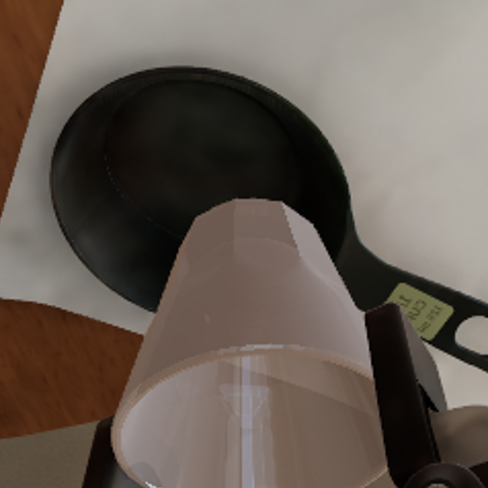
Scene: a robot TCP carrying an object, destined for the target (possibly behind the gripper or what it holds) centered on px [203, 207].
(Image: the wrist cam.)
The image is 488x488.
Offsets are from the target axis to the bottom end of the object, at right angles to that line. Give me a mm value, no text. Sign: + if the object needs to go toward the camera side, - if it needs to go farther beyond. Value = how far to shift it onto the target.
-2
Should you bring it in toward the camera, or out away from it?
Out away from it
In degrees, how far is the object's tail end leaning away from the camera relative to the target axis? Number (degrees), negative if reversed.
15.6
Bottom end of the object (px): [249, 249]
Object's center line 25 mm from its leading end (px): [254, 321]
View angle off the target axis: 23.3°
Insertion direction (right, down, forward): [-0.03, -0.44, 0.90]
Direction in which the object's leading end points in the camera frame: [-0.05, -0.66, 0.75]
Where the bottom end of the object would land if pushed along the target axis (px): [247, 203]
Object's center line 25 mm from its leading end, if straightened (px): [251, 298]
